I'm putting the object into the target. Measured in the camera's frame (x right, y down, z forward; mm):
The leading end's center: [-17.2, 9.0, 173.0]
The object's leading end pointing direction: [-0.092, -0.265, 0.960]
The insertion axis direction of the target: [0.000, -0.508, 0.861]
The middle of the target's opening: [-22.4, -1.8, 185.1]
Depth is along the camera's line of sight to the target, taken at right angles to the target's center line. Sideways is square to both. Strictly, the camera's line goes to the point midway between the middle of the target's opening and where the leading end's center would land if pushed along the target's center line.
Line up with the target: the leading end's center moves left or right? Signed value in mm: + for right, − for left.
-5.8
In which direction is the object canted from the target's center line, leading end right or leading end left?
left
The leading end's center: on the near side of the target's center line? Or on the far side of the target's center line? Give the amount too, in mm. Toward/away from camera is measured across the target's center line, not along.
far side, 2.0 mm
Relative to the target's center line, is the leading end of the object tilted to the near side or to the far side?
far side
